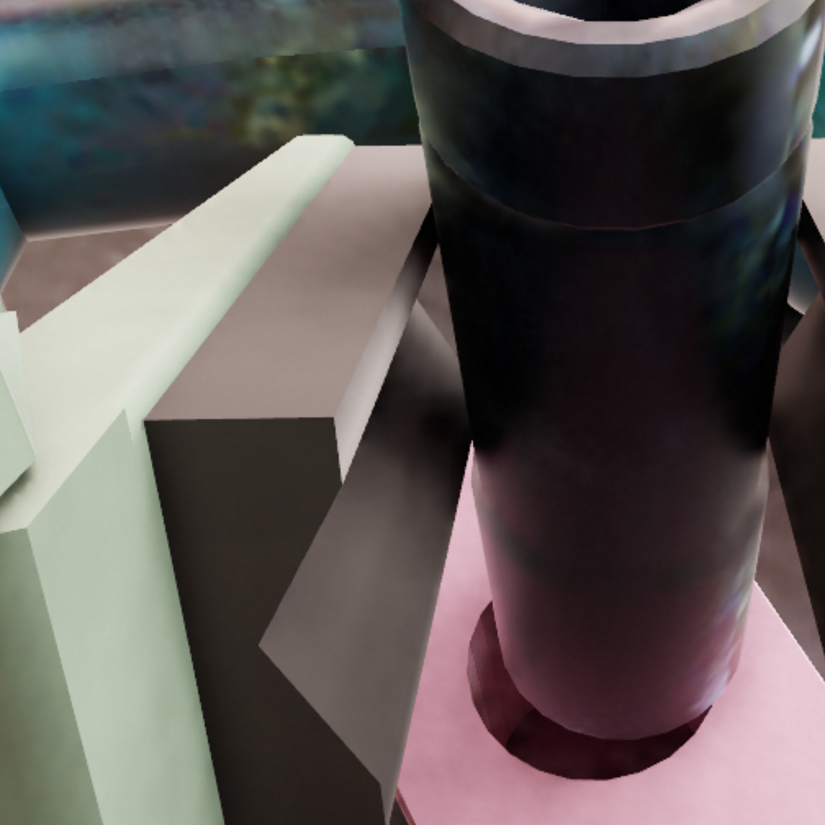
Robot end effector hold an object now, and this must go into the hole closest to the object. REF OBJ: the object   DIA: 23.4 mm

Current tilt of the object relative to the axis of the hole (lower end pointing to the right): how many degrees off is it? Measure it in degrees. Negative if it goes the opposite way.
-1
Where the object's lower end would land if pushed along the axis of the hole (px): (622, 639)
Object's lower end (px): (621, 633)
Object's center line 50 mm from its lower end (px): (617, 268)
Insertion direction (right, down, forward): [0.02, 0.51, 0.86]
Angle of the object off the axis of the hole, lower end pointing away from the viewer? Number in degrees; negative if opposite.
-1
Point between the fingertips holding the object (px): (617, 290)
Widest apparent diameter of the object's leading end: 244 px
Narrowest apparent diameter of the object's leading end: 215 px
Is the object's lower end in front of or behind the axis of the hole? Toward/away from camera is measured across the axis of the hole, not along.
Behind
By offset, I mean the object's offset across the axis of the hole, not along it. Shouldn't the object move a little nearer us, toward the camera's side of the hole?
Yes
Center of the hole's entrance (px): (593, 659)
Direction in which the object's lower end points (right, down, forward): [0.01, 0.54, 0.84]
